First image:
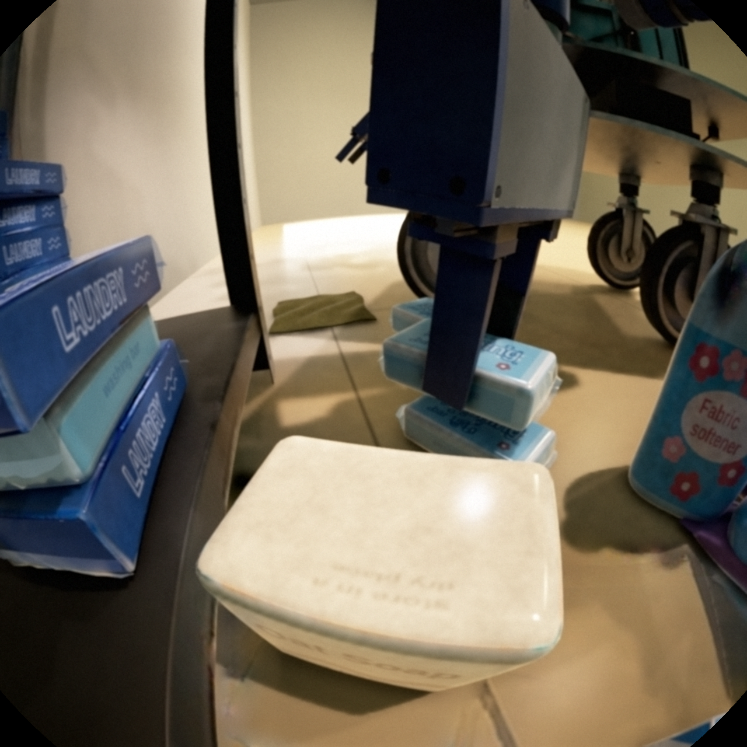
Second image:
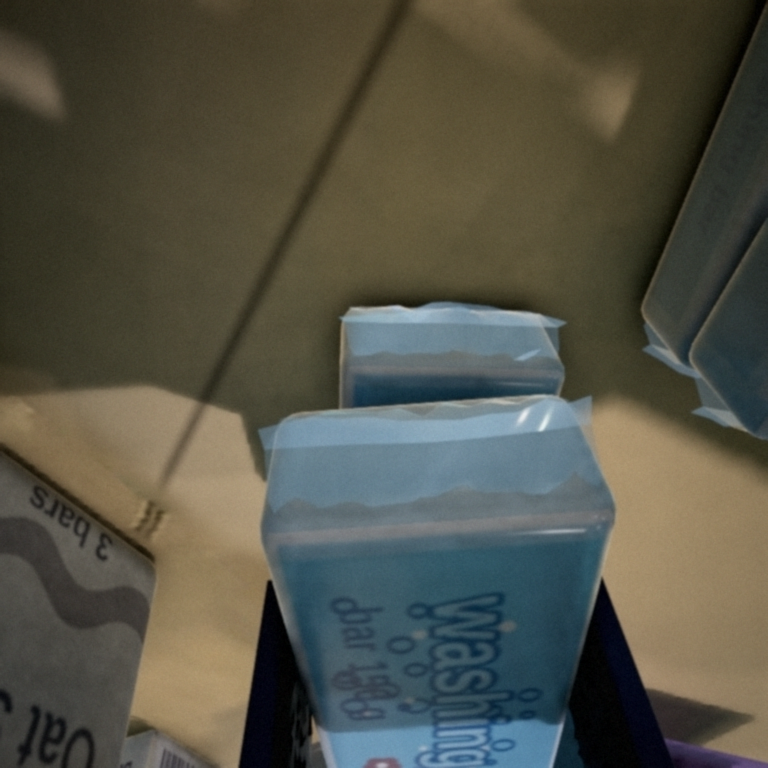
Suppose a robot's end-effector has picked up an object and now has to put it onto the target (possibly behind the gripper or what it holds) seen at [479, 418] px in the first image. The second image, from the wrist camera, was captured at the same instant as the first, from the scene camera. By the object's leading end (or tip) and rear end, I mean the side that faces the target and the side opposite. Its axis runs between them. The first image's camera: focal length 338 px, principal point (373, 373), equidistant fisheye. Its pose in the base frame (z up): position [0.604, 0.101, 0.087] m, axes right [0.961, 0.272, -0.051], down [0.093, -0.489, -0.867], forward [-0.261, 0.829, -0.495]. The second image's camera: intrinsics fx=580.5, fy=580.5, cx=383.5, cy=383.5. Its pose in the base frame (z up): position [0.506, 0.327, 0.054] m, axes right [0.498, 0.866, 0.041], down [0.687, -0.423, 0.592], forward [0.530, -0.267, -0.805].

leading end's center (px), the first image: (466, 386)
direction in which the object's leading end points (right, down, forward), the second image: [-0.04, -0.59, 0.81]
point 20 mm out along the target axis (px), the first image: (483, 392)
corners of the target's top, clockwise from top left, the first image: (404, 405), (447, 379), (556, 430), (523, 471)
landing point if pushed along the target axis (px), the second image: (418, 490)
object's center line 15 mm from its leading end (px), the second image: (434, 630)
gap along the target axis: 22.9 mm

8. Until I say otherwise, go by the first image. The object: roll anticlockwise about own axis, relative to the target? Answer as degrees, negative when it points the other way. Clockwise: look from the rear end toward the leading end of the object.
6.9

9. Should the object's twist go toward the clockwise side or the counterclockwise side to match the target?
clockwise

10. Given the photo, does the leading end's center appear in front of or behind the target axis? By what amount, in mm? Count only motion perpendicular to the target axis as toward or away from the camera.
0.6 mm behind

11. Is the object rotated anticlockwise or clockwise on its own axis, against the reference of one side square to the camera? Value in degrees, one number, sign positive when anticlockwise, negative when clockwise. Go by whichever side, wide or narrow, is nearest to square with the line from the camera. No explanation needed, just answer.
-25.5

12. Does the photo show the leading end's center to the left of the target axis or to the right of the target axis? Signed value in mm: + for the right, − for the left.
-11.5

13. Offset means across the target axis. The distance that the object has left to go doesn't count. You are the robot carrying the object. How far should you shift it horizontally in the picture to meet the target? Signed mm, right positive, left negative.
+11.5 mm
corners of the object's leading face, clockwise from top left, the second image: (282, 408), (561, 388), (520, 669), (341, 681)
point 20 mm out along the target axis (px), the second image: (444, 583)
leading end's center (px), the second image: (427, 566)
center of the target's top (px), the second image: (434, 517)
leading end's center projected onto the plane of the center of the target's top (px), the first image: (463, 415)
